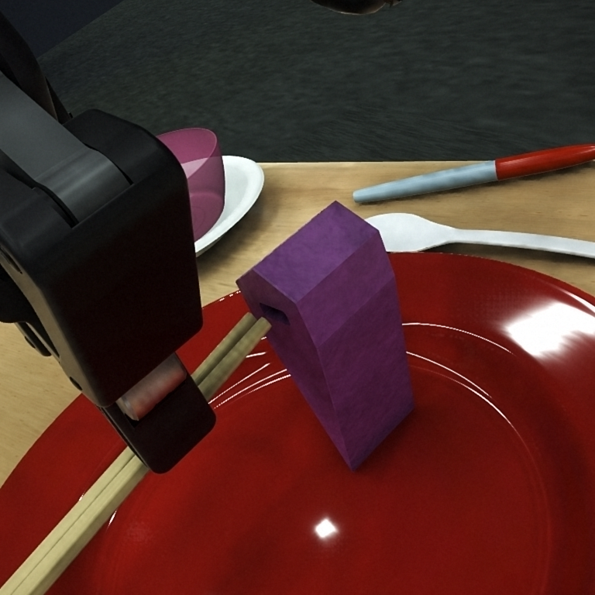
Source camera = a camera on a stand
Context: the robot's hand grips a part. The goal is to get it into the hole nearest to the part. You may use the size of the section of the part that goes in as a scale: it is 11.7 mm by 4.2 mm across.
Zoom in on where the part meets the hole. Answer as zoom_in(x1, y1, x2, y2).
zoom_in(190, 280, 330, 420)
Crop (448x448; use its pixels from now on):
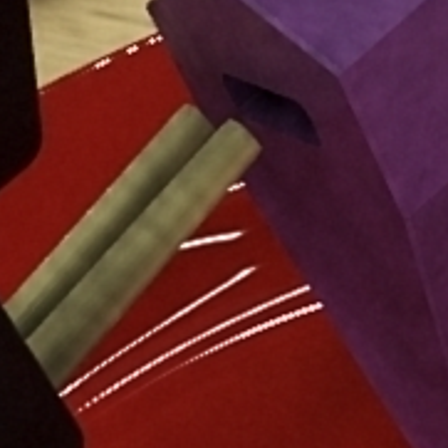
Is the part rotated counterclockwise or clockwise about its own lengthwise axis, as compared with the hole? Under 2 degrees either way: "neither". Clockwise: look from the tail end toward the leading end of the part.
Counterclockwise
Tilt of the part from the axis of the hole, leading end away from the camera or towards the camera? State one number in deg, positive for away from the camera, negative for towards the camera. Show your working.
If it were straight, the part would be seen about 70° from end-on
It's seen about 76° from end-on
Its tail end leans 76 - 70 = 6° away from the camera, so its leading end points towards the camera
Final answer: -6
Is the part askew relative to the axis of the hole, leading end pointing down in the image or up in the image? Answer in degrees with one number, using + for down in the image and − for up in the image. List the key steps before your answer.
Leading end at (223, 126)
10 mm back along its center line: (153, 206)
If it were straight, that would be at (145, 193)
The difference has a component of 14.5 px down in the image
At about 10.85 px/mm, that's 14.5 / 10.85 = 1.3 mm
Its tail end leans asin(1.3 / 10) = 7° that way, so its leading end points up in the image
Final answer: -7
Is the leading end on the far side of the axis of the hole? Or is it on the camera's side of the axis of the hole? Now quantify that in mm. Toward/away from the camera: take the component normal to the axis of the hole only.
Far side, 1.4 mm
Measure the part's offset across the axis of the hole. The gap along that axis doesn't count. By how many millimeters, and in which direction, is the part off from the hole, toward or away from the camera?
1.4 mm away from the camera
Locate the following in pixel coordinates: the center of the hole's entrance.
(270, 109)
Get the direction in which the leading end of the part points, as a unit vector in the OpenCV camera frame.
[0.62, -0.72, 0.30]
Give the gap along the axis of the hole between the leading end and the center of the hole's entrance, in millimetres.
4.2 mm
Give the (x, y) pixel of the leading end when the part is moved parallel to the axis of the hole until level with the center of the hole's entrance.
(254, 99)
